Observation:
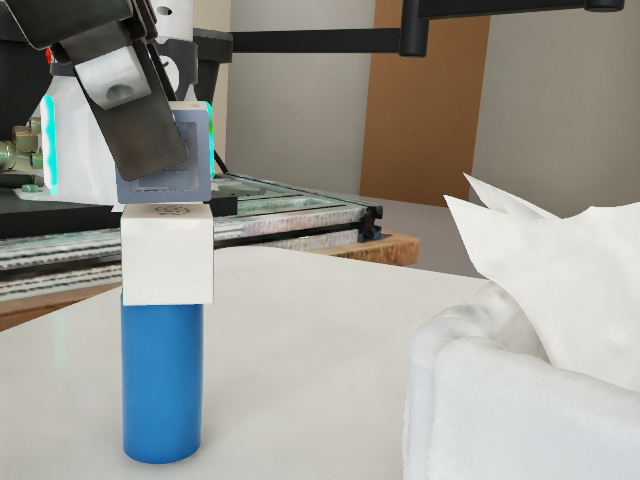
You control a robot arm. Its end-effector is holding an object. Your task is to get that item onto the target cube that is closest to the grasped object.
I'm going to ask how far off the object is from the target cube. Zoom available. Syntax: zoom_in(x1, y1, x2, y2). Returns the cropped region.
zoom_in(110, 120, 280, 290)
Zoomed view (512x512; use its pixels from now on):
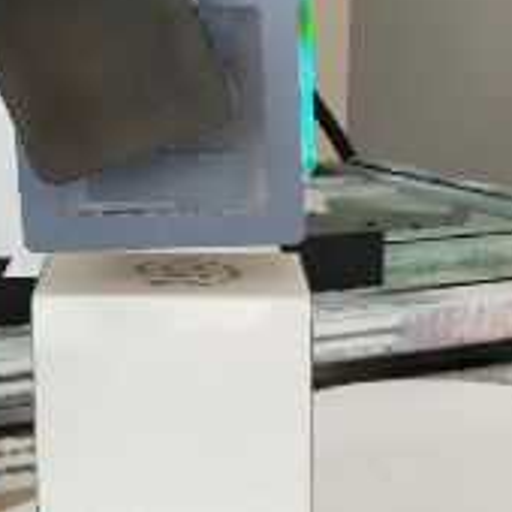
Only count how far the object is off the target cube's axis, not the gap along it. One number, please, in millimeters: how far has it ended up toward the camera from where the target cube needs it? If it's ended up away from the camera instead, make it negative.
-3.2 mm
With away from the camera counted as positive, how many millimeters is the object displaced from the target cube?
3.2 mm
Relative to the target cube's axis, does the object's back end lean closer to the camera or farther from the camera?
Closer
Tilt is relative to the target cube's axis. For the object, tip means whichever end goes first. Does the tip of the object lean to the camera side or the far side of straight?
It leans to the far side, by 4°.
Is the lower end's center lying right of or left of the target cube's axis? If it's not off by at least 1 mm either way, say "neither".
neither
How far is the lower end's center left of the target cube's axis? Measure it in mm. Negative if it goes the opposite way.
0.6
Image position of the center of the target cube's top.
(174, 271)
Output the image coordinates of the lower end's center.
(170, 218)
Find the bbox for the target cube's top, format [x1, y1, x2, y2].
[27, 246, 314, 298]
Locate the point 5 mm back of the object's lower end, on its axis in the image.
(168, 176)
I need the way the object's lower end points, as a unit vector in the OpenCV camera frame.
[-0.02, 0.96, 0.29]
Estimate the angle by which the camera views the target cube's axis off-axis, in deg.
80°
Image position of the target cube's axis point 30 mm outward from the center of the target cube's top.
(176, 9)
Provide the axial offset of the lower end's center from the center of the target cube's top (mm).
5.6 mm
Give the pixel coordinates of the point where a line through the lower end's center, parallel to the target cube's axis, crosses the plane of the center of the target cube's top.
(170, 265)
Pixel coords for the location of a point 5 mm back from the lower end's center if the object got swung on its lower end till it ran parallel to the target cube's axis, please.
(170, 175)
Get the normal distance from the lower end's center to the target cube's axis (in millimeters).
3.3 mm
